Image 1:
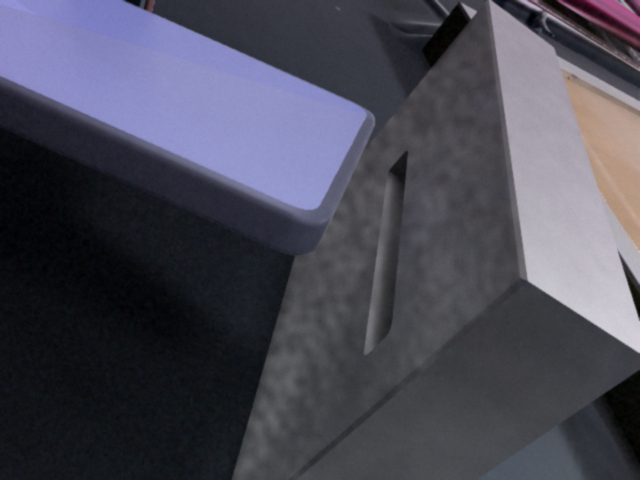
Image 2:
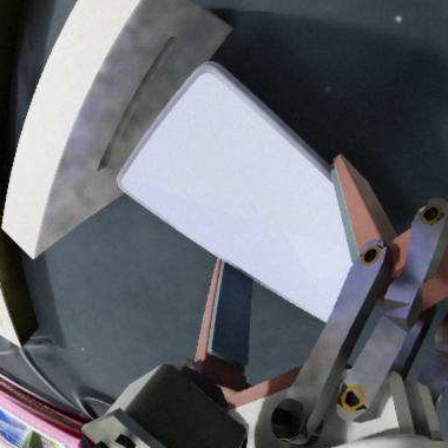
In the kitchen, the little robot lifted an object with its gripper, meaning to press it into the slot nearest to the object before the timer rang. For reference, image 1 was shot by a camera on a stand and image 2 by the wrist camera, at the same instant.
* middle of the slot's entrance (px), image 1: x=389, y=236
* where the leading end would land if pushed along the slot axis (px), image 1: x=416, y=217
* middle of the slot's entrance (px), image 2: x=132, y=106

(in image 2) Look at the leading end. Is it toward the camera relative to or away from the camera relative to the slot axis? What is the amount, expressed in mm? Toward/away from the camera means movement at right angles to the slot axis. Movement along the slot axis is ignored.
12 mm toward

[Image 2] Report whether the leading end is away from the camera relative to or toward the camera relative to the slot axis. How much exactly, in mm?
12 mm toward
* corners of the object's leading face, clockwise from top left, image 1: x=379, y=114, x=366, y=143, x=311, y=263, x=328, y=224

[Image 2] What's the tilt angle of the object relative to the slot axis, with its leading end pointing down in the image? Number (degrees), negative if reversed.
-1

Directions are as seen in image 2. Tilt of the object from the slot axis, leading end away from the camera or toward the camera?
toward
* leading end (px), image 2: x=153, y=123
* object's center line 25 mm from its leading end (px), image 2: x=198, y=159
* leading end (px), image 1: x=351, y=175

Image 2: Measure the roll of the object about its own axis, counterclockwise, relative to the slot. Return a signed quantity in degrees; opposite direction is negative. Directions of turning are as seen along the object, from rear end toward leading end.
7
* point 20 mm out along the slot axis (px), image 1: x=318, y=192
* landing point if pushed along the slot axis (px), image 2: x=124, y=100
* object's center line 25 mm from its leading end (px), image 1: x=246, y=128
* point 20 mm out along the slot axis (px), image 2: x=163, y=131
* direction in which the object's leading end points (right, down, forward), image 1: [0.91, 0.41, -0.01]
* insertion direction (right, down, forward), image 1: [0.83, 0.51, 0.22]
